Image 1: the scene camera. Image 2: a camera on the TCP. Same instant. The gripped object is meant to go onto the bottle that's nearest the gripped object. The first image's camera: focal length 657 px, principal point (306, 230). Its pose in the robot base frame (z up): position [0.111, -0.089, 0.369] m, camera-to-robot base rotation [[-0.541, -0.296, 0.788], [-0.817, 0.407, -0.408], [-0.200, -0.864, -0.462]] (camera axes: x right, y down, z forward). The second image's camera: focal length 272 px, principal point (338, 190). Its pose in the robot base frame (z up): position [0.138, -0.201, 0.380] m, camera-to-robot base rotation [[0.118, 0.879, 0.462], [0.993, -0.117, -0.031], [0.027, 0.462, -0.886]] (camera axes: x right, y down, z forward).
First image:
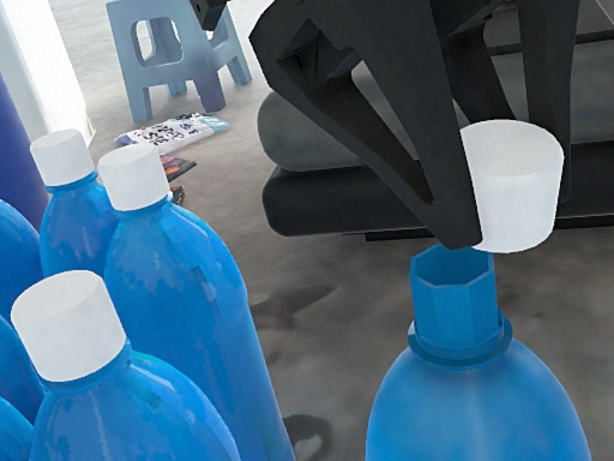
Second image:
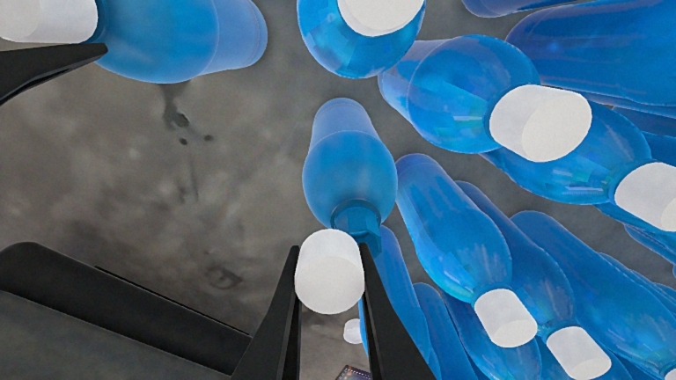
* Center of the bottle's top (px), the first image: (451, 264)
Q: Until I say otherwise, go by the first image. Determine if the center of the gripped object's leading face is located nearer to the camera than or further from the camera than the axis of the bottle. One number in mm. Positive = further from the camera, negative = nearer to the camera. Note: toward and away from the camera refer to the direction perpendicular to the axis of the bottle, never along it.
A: 7.9
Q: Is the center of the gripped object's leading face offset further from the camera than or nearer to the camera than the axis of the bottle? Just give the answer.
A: Further
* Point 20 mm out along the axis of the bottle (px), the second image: (363, 274)
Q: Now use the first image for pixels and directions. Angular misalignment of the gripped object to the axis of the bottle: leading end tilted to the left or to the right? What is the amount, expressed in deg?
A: Left, 7 deg
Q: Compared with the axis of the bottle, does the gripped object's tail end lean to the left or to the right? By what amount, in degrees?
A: Right, 7 deg
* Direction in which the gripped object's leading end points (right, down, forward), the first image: [0.11, 0.77, 0.62]
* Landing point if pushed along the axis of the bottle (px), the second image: (329, 244)
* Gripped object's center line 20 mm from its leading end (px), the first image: (502, 159)
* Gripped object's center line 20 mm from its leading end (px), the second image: (330, 280)
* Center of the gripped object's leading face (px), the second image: (329, 256)
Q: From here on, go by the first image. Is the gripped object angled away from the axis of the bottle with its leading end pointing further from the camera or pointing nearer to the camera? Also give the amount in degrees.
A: Further, 10 deg
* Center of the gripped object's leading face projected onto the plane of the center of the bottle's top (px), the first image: (499, 245)
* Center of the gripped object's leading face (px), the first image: (497, 217)
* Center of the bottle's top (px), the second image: (359, 247)
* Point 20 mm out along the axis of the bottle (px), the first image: (443, 203)
